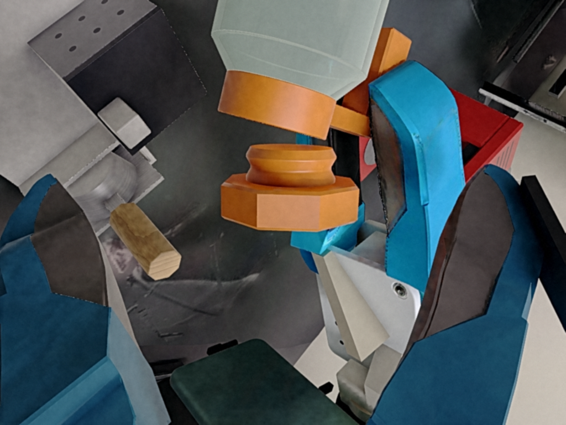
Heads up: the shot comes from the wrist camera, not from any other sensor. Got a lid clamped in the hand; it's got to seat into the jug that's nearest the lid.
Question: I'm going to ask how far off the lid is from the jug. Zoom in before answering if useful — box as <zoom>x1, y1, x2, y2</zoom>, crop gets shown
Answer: <zoom>190, 20, 430, 260</zoom>
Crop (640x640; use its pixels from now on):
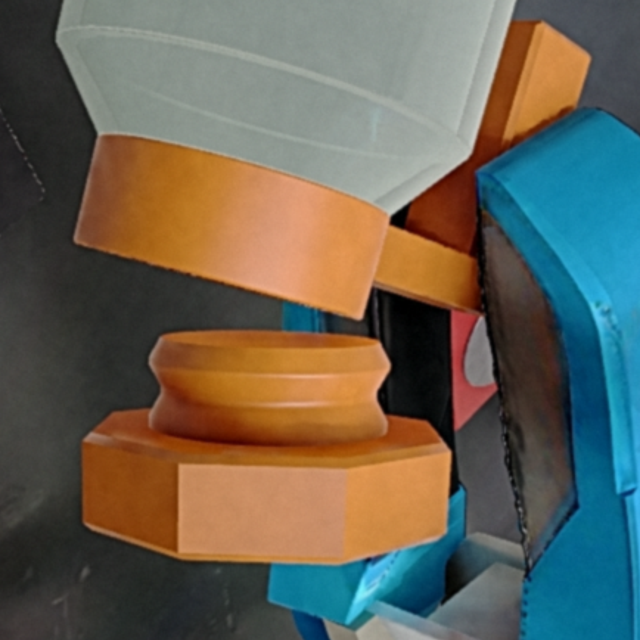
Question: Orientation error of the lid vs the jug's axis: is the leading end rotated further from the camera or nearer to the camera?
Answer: Nearer
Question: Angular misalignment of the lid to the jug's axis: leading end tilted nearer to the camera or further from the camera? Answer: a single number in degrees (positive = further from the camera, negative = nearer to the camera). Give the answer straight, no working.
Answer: -2.5
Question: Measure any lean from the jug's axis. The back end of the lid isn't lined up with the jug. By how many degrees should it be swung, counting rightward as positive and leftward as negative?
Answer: -13.6°
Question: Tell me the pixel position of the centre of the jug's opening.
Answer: x=218, y=281
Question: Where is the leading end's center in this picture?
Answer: x=270, y=338
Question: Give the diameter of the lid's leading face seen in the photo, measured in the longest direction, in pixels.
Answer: 232
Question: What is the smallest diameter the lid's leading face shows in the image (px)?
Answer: 18
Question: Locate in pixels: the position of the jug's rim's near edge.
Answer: x=215, y=280
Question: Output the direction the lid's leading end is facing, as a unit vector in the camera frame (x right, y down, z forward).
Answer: [0.02, -0.97, -0.23]
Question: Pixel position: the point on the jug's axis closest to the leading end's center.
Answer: x=208, y=319
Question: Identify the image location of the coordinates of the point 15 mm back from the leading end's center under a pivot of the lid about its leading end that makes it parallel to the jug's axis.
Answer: x=239, y=454
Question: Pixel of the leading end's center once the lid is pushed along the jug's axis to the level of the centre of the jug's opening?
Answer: x=280, y=297
